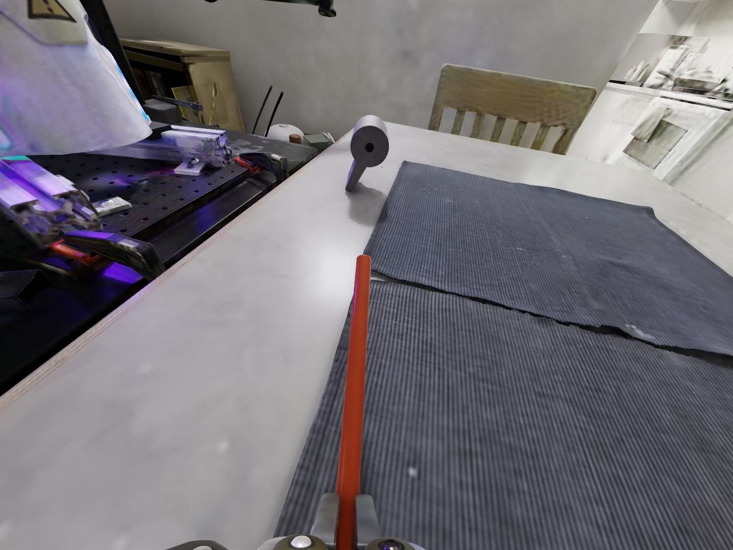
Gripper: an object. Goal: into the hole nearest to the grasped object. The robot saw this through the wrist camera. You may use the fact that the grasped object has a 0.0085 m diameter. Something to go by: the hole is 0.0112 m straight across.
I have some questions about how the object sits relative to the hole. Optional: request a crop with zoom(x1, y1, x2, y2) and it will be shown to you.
zoom(250, 80, 490, 320)
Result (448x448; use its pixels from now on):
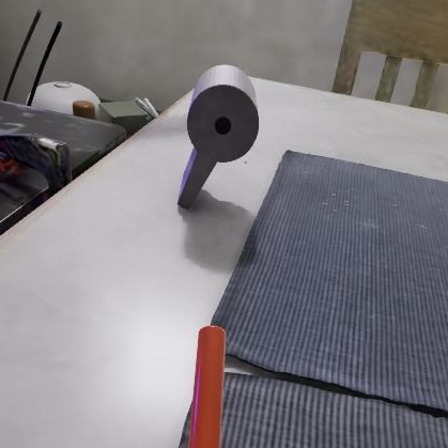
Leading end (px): [212, 333]
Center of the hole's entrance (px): [222, 125]
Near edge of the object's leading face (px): [212, 325]
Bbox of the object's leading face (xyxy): [198, 325, 226, 340]
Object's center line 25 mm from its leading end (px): [207, 407]
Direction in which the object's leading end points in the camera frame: [0.05, -0.86, 0.50]
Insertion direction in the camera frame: [0.03, -0.69, 0.73]
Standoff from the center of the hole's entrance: 229 mm
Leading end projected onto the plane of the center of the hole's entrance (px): [223, 115]
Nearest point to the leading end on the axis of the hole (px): [211, 348]

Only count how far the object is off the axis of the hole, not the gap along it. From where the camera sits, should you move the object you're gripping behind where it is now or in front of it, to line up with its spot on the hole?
Behind

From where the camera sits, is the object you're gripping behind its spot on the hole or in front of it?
In front

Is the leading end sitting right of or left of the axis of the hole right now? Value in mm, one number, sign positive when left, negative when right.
0

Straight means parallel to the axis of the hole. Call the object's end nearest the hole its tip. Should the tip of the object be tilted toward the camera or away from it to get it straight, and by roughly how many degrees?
Away from the camera, 17°

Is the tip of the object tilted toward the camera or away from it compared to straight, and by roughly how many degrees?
Toward the camera, 17°
